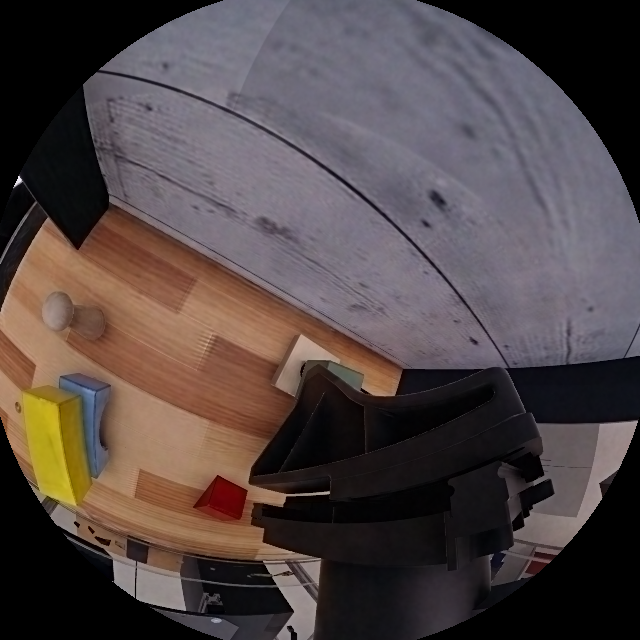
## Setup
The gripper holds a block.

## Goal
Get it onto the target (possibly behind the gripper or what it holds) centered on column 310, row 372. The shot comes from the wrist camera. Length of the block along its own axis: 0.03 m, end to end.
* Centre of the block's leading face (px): [317, 385]
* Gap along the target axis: 15.0 mm
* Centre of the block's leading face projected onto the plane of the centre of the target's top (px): [307, 383]

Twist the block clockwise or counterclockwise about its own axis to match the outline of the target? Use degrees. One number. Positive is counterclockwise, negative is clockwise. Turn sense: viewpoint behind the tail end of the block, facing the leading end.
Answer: -8

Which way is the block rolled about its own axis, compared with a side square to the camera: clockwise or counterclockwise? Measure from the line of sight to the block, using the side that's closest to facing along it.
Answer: Clockwise

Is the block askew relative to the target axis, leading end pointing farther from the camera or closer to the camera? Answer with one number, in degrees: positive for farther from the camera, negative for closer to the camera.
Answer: 0

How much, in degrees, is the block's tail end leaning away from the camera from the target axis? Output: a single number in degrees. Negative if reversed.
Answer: 0

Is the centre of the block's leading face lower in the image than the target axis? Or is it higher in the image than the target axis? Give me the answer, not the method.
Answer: Lower
